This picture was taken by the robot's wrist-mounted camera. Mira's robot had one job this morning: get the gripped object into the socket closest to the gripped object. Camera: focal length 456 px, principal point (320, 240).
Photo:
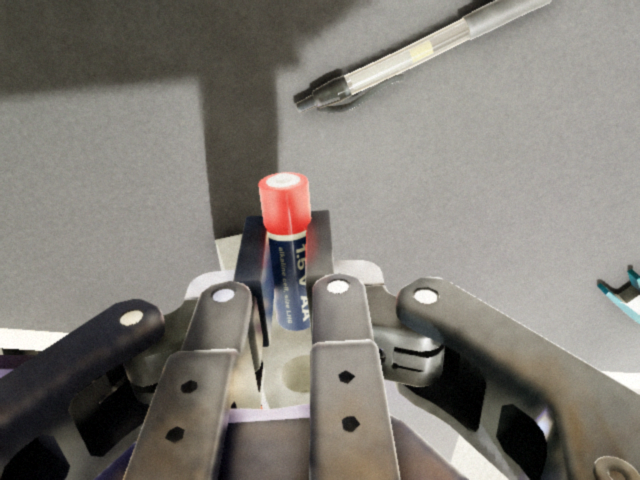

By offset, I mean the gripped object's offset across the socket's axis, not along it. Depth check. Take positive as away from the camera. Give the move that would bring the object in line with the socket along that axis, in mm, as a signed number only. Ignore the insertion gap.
+2.0
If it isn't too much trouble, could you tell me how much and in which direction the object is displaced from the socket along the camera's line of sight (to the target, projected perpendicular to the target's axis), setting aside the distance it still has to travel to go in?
2.0 mm toward the camera
